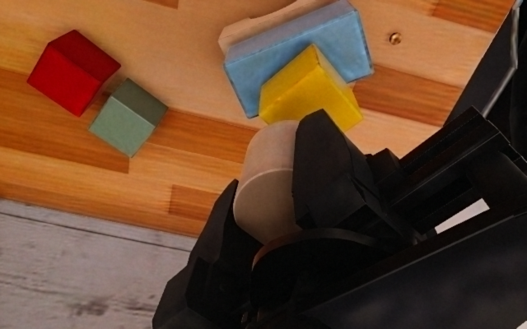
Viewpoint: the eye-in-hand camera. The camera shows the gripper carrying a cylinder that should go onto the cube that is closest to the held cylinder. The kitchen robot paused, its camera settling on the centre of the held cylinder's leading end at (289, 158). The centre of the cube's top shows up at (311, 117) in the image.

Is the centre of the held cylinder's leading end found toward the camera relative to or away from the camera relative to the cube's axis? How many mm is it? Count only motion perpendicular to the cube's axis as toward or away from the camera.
Away, 3.6 mm
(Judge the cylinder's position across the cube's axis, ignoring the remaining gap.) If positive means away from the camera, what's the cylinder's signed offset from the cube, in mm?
+3.6 mm
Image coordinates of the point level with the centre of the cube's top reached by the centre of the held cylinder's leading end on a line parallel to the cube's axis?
(288, 128)
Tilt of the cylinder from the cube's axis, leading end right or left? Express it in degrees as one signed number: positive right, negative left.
2
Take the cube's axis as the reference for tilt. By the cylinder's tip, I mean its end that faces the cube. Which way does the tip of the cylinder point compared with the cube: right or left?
Right
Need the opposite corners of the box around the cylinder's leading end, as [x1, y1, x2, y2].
[246, 118, 332, 193]
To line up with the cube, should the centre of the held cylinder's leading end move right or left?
Right
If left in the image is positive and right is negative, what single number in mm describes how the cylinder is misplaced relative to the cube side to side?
+9.2 mm
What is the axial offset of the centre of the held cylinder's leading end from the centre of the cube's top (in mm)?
21.4 mm
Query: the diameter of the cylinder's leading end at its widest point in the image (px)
86 px
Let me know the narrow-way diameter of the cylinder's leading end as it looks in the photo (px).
74 px
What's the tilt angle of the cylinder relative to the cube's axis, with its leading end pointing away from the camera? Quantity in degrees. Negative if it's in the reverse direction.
2
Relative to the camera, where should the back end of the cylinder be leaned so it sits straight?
Away from the camera
